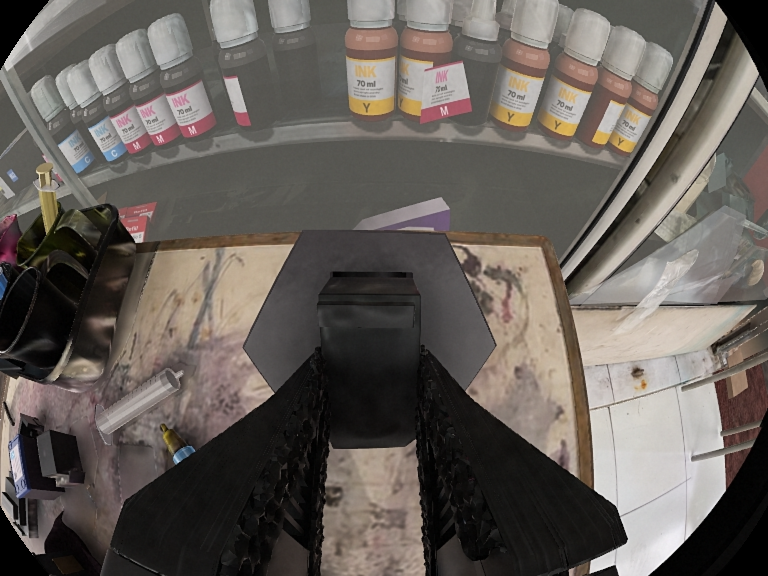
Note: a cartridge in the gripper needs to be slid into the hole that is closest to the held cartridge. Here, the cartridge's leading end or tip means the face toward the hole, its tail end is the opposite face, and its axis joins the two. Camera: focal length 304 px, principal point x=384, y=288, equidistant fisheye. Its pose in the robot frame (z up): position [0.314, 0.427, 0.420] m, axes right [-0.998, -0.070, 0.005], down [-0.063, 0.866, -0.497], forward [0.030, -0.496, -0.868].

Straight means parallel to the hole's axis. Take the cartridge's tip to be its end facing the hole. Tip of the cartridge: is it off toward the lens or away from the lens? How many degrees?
Toward the lens, 4°

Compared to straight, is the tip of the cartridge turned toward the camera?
Yes

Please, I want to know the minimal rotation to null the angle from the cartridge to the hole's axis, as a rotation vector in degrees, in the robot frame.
[5, -3, 4]

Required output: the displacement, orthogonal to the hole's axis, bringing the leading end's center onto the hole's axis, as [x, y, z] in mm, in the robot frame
[0.0, 0.0, 0.0]

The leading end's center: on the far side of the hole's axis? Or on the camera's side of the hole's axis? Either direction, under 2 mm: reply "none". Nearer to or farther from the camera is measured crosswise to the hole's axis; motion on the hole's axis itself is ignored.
none

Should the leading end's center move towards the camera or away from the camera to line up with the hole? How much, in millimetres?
0 mm

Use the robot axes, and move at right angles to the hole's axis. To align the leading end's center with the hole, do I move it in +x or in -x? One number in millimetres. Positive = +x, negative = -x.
0

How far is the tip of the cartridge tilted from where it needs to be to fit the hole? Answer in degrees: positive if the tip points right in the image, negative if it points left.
+6°

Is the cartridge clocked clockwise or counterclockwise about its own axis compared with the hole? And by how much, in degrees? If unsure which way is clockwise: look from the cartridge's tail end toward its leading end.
counterclockwise, 1 degree

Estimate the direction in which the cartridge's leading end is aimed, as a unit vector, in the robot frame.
[0.06, -0.70, -0.71]

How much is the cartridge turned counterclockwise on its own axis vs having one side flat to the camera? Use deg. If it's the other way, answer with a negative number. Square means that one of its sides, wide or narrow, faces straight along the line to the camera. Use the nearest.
2

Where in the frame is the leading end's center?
x=373, y=354

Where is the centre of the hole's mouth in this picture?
x=373, y=350

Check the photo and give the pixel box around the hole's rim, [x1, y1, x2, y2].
[329, 271, 413, 415]

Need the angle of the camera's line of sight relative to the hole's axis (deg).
22 degrees

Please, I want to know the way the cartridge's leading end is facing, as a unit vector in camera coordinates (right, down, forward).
[-0.01, -0.26, 0.97]

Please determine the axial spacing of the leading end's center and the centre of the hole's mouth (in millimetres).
4 mm

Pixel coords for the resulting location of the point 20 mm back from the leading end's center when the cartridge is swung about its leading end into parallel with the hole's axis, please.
x=378, y=380

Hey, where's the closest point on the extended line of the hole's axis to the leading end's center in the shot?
x=373, y=354

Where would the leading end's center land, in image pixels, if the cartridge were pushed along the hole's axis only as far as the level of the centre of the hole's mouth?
x=373, y=350
